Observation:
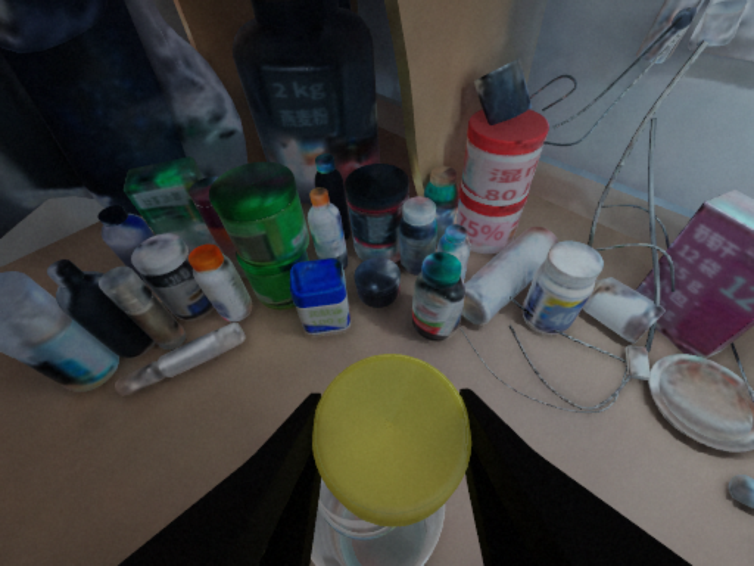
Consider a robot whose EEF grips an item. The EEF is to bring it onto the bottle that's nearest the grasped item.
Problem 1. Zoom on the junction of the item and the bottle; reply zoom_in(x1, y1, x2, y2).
zoom_in(230, 266, 530, 566)
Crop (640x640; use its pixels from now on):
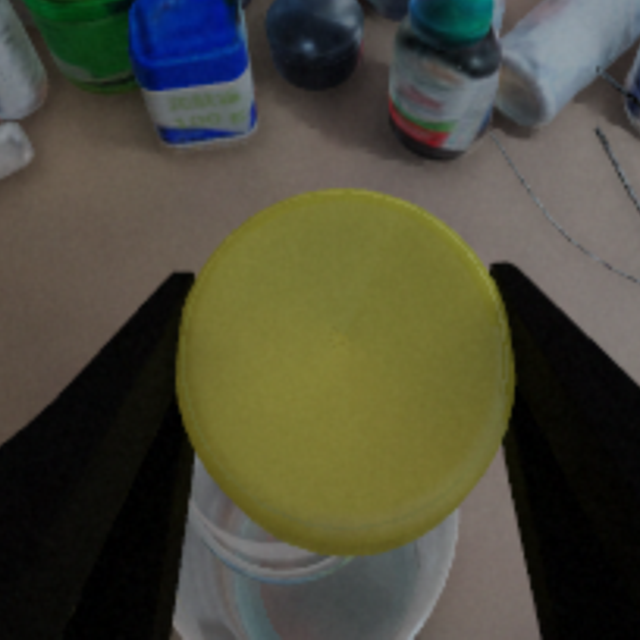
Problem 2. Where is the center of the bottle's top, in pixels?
x=275, y=412
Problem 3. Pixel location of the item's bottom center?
x=344, y=376
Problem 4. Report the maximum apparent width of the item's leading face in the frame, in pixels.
323 px
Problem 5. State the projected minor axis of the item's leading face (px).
299 px
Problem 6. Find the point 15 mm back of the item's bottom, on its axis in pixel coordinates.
x=343, y=345
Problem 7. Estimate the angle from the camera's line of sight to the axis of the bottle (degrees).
15.3 deg
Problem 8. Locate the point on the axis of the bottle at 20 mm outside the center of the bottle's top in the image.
x=261, y=376
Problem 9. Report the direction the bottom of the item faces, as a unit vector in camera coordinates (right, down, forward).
[0.04, 0.61, 0.79]
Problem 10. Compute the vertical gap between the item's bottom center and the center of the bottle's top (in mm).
26.0 mm
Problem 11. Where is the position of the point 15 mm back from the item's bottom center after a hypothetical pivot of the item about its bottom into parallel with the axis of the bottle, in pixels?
x=341, y=339
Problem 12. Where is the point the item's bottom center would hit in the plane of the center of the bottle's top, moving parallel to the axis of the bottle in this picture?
x=349, y=424
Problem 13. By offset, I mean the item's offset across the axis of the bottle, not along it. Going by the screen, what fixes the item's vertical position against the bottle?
Bring it higher
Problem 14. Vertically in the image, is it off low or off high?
Low
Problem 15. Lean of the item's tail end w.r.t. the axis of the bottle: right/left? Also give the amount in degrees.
Right, 1.0 deg
